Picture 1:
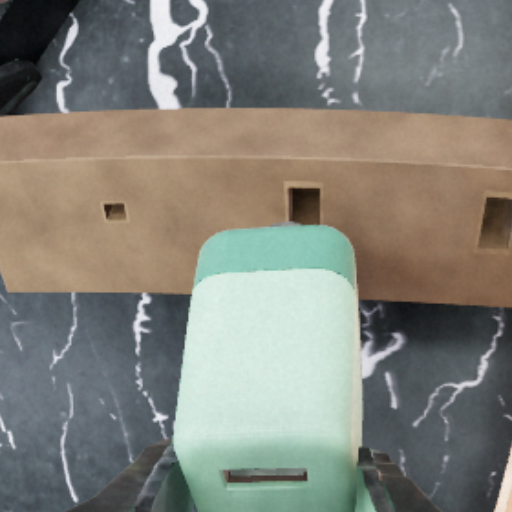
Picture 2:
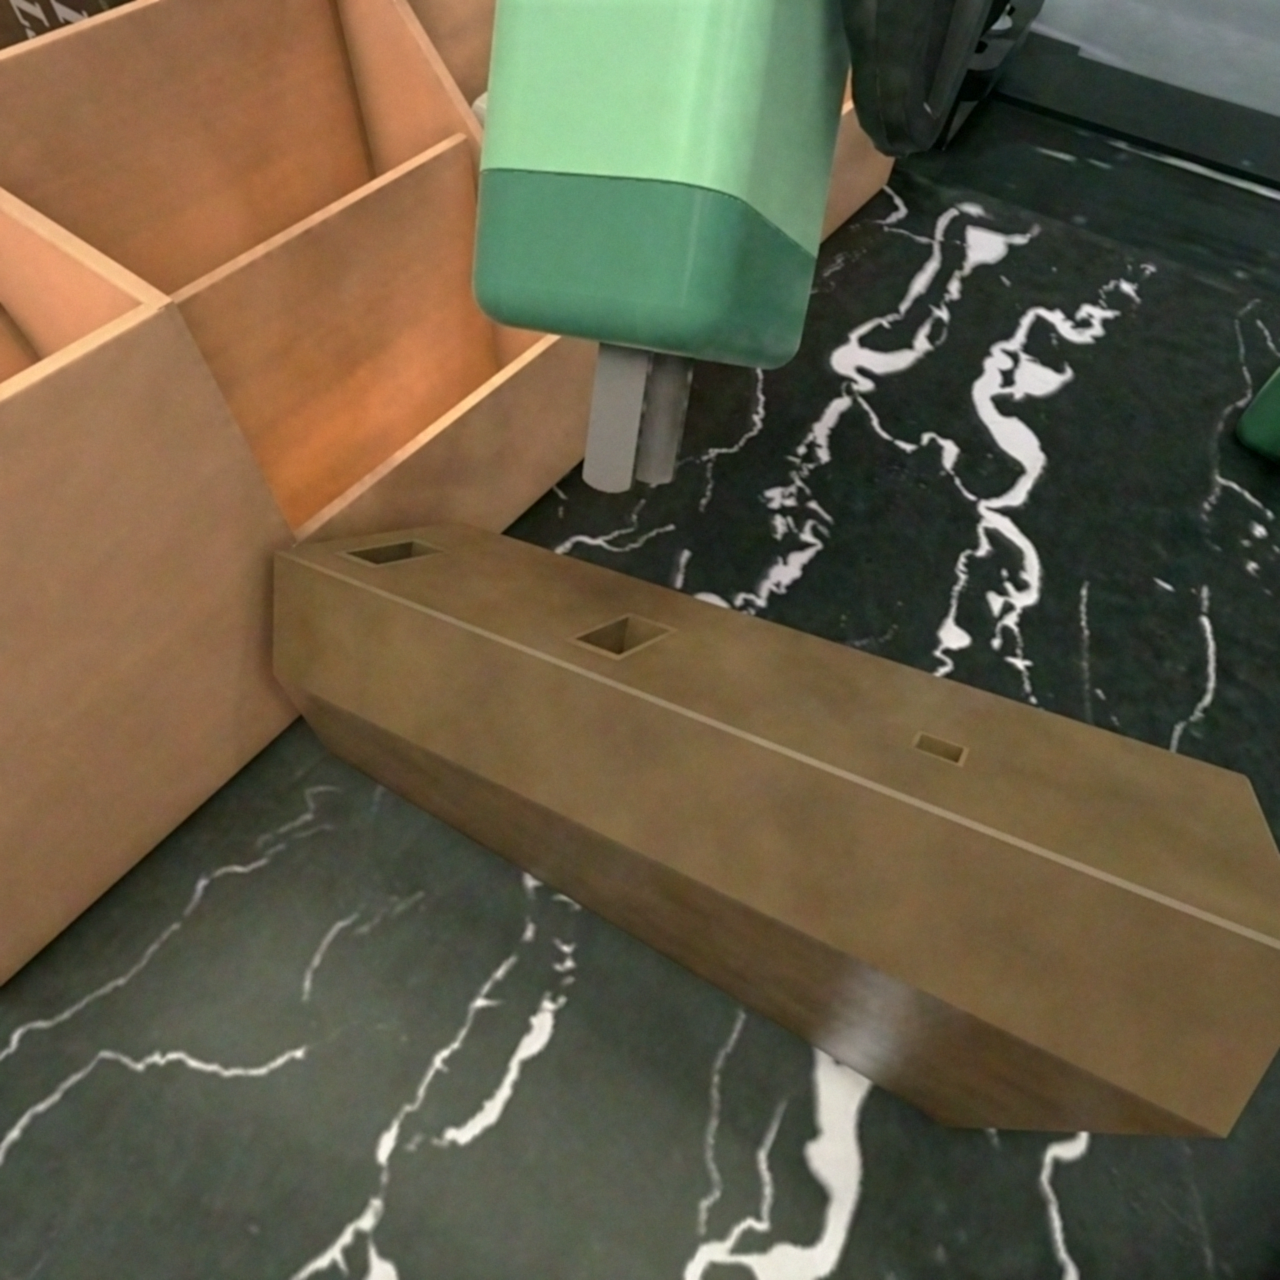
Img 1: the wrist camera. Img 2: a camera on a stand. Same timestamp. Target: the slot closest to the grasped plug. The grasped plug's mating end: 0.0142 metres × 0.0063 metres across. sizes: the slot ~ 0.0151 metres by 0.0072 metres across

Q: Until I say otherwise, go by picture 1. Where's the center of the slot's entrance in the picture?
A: (304, 214)
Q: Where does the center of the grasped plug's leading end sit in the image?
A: (289, 248)
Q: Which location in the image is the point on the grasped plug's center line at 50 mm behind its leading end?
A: (276, 452)
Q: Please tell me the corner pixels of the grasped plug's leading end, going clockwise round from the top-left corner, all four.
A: (269, 222), (301, 220), (308, 273), (278, 274)
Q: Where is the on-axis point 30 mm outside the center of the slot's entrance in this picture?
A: (296, 305)
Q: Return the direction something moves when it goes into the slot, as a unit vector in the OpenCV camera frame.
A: [0.09, -0.80, 0.59]
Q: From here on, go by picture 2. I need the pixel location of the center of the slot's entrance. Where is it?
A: (624, 634)
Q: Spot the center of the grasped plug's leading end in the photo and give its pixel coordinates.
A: (630, 486)
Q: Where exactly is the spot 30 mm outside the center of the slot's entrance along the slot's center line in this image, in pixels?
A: (661, 420)
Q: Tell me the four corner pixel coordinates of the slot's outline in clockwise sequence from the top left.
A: (574, 638), (629, 616), (670, 630), (618, 655)
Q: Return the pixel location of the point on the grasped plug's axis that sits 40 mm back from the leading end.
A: (683, 113)
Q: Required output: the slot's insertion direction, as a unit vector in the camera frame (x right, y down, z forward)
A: [-0.17, 0.92, 0.35]
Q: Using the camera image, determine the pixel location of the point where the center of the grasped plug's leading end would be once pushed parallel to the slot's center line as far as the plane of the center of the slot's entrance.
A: (602, 652)
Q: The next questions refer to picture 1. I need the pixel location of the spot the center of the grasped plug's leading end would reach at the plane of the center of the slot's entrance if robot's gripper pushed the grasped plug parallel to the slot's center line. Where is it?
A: (296, 183)
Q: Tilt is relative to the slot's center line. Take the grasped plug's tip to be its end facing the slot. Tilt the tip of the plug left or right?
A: Right
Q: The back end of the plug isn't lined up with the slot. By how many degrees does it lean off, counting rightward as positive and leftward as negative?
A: +2°
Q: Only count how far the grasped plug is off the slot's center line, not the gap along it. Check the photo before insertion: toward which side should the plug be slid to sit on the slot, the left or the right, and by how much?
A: The right, 2.4 mm
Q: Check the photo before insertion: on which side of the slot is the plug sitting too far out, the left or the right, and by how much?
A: The left, 2.4 mm
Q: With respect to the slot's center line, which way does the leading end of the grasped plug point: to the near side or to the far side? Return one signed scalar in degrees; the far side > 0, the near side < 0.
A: 0
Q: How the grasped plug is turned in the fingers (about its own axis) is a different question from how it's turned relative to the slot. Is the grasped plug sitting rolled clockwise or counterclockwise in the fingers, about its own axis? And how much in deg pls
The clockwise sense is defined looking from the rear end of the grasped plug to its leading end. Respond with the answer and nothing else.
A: Counterclockwise, 6°
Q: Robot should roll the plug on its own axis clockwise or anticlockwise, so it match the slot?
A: clockwise
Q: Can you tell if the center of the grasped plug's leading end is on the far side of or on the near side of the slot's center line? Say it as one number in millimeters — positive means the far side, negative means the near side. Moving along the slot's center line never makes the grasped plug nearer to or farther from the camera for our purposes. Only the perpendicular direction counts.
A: -8.3
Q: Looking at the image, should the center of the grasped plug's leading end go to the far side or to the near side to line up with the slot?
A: Far side
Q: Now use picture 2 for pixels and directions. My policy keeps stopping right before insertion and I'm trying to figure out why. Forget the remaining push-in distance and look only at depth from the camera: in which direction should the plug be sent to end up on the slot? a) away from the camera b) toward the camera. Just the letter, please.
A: a
